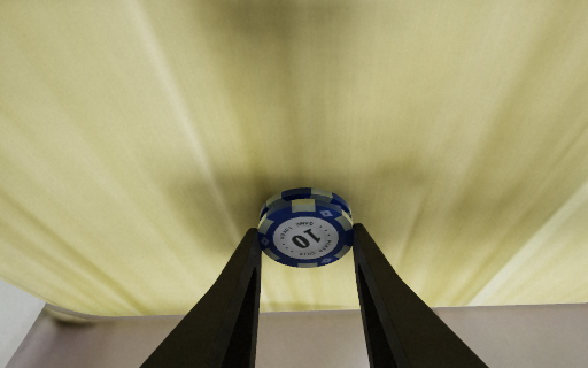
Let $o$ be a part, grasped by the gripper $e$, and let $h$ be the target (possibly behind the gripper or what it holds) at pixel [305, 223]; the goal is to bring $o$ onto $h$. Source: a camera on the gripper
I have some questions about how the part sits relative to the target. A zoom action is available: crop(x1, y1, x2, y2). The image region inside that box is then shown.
crop(230, 140, 400, 310)
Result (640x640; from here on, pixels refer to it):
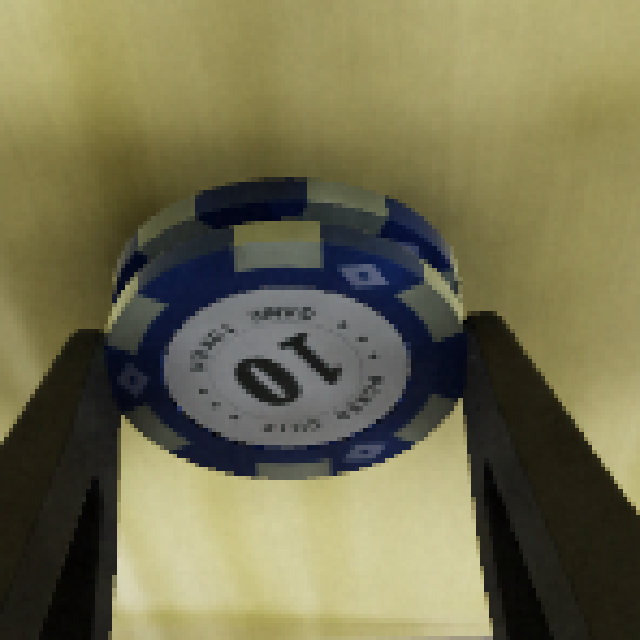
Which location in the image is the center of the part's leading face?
(285, 350)
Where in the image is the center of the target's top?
(285, 312)
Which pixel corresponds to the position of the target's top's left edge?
(111, 315)
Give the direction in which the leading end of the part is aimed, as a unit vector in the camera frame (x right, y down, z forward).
[0.01, -0.64, 0.77]
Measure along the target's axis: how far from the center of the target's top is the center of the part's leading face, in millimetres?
5.6 mm
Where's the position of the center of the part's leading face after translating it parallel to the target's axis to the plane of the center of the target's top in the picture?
(285, 309)
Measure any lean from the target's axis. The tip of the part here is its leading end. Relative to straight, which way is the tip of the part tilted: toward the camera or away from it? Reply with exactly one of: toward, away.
away
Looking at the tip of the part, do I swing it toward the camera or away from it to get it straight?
Toward
